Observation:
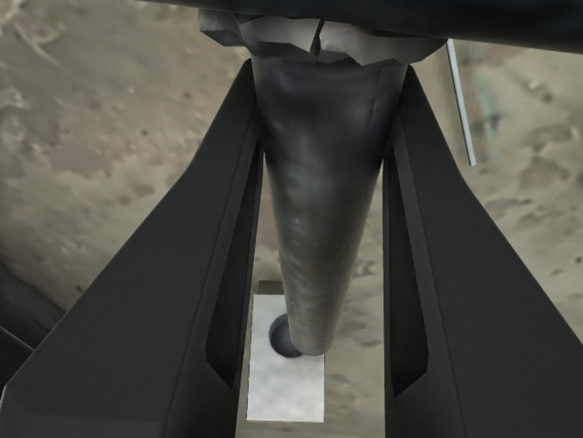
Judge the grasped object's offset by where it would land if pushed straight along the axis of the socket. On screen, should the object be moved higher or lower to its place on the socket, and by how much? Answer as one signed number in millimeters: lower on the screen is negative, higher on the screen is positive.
+1.8 mm
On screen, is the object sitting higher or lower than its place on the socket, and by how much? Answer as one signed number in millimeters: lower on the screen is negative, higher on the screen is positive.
-1.8 mm
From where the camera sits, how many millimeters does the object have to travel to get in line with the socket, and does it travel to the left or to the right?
12.3 mm, to the left
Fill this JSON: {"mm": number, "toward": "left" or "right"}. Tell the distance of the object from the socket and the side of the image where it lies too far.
{"mm": 12.3, "toward": "right"}
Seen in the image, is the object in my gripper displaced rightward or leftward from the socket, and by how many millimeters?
Rightward, 12.3 mm
